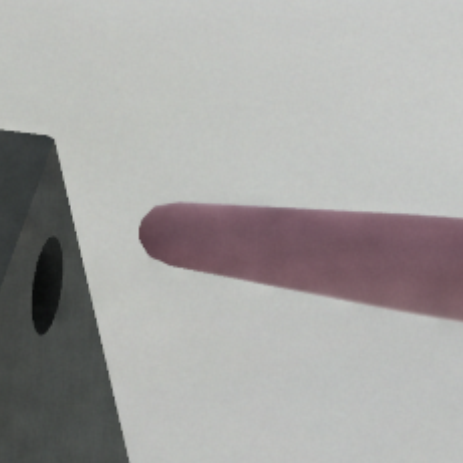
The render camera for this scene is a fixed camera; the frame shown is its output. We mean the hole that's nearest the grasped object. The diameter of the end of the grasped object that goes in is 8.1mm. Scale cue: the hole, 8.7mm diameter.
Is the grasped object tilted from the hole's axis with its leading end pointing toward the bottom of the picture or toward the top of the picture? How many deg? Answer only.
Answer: Down, 0.1°
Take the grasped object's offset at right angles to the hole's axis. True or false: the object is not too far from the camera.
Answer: False
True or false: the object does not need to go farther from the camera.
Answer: True
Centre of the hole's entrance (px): (47, 285)
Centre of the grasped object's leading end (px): (142, 229)
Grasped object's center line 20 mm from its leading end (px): (360, 257)
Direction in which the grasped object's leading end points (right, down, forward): [-0.94, -0.12, 0.33]
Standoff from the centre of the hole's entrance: 7 mm
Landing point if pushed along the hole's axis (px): (71, 220)
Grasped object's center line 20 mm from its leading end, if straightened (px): (362, 258)
